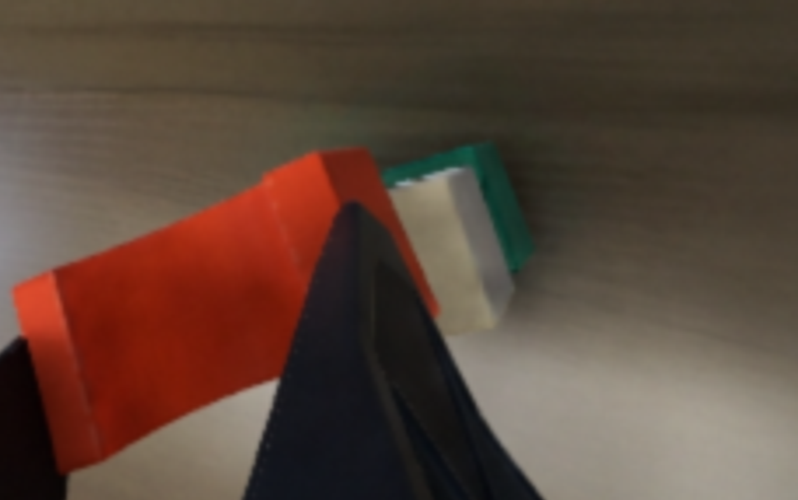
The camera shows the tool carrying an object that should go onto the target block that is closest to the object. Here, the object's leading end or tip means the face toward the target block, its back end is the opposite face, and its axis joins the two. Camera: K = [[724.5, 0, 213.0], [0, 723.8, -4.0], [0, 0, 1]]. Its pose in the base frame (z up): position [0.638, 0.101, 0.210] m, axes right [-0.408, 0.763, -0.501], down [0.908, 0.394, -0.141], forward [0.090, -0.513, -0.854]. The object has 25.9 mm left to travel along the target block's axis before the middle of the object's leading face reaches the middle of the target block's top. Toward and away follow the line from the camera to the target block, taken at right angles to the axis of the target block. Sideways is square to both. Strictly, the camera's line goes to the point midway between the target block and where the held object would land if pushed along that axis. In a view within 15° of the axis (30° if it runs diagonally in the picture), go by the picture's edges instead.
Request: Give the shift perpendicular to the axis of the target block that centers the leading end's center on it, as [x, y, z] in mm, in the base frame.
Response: [1.5, 5.4, 0.0]
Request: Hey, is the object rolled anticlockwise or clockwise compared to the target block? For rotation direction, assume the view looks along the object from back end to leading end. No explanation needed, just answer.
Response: anticlockwise
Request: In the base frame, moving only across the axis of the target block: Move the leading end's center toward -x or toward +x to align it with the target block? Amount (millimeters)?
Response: +x, 1.5 mm
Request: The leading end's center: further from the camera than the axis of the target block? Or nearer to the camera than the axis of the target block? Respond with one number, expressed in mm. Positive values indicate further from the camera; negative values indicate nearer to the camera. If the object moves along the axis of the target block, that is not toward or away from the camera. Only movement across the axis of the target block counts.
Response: 1.8
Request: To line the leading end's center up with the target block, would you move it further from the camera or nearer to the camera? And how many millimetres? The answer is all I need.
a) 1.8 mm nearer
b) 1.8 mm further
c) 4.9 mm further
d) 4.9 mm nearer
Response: a
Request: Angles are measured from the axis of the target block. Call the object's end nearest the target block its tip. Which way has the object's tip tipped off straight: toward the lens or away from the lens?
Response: Away from the lens, by 4°.
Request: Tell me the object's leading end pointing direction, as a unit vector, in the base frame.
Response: [0.06, -0.05, -1.00]
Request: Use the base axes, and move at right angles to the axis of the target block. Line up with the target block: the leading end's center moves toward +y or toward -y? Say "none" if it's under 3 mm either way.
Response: +y
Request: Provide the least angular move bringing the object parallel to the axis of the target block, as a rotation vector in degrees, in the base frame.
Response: [3, 3, 0]
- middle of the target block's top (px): [328, 279]
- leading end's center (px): [254, 282]
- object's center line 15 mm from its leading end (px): [219, 298]
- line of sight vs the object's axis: 25°
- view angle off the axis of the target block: 24°
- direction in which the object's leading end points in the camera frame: [0.44, 0.17, 0.88]
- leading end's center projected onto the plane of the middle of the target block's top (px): [309, 258]
